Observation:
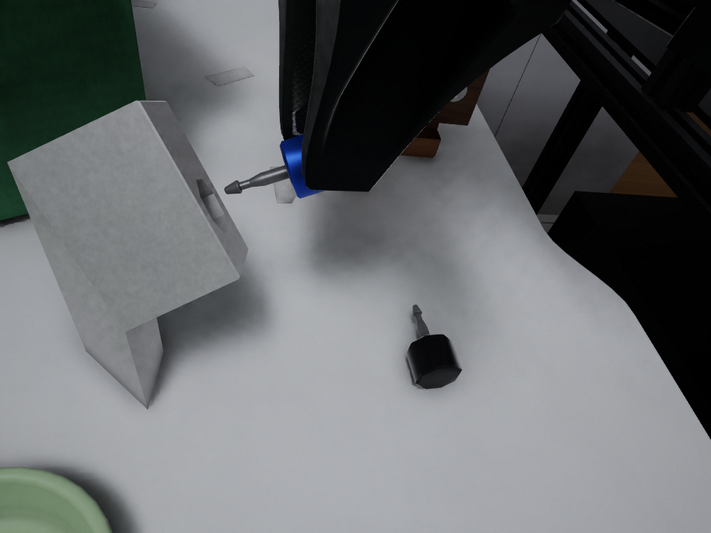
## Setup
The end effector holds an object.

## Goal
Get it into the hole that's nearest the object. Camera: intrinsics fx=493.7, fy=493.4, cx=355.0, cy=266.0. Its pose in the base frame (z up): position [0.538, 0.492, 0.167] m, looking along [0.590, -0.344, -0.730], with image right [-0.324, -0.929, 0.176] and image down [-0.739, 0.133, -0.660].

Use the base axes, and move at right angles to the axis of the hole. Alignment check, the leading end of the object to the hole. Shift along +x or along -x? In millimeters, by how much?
-x, 7.4 mm
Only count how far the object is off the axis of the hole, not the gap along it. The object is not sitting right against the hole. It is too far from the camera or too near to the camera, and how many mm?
Too far from the camera, by 7.8 mm.
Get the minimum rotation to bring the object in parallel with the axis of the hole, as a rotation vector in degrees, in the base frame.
[-6, 2, 4]
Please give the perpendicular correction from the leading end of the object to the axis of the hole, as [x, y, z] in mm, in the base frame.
[-7.4, 1.5, 2.9]
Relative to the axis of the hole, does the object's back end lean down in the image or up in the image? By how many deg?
down, 8°
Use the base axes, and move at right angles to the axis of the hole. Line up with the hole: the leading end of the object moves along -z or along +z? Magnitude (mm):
+z, 2.9 mm
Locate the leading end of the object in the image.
[225, 191]
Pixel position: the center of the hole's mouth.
[213, 206]
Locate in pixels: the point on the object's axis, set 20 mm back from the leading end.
[290, 170]
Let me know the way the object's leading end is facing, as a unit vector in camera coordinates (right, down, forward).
[-0.95, 0.30, -0.02]
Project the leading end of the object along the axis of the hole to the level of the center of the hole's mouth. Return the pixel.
[214, 196]
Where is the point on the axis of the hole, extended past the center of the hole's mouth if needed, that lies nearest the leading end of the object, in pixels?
[224, 200]
